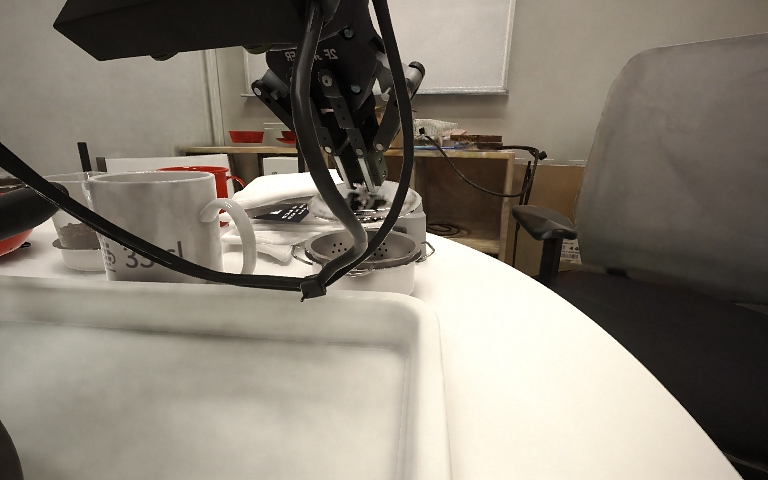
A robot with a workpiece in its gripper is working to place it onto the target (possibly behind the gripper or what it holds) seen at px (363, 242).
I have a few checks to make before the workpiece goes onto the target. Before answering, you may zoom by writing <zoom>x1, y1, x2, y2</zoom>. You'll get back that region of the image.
<zoom>270, 70, 520, 320</zoom>
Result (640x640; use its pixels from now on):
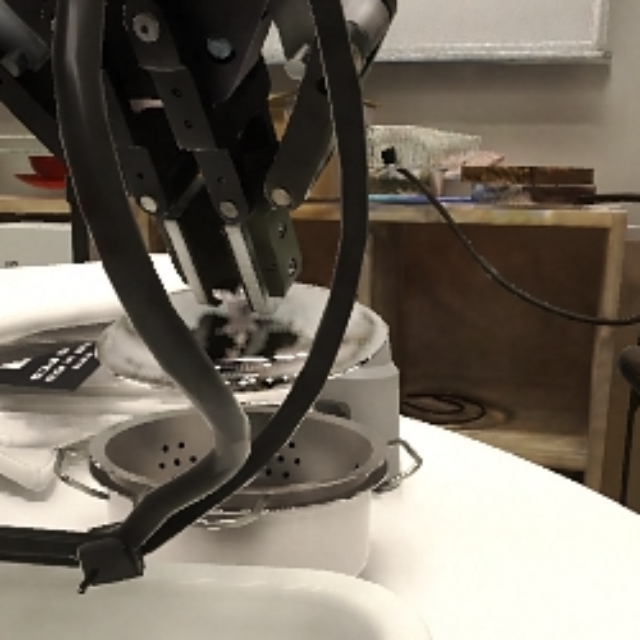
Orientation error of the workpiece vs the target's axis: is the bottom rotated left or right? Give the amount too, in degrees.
right, 4°
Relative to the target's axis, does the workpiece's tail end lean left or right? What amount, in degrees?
left, 4°
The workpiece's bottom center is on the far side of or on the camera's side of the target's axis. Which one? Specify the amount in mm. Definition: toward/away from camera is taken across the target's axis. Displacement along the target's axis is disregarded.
Can't tell exactly from this view: somewhere between 1.0 mm to the camera's side and 12.0 mm to the far side. I'd look again from closer, or from another side.
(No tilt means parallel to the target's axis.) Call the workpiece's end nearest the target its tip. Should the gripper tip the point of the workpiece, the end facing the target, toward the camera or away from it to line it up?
Toward the camera
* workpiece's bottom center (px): (242, 337)
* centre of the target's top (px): (239, 442)
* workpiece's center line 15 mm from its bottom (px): (239, 294)
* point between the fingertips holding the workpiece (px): (248, 290)
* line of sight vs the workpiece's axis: 70°
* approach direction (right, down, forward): [-0.02, 0.96, 0.27]
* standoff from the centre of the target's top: 34.4 mm
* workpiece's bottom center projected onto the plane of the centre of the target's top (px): (241, 435)
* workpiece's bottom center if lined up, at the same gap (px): (240, 341)
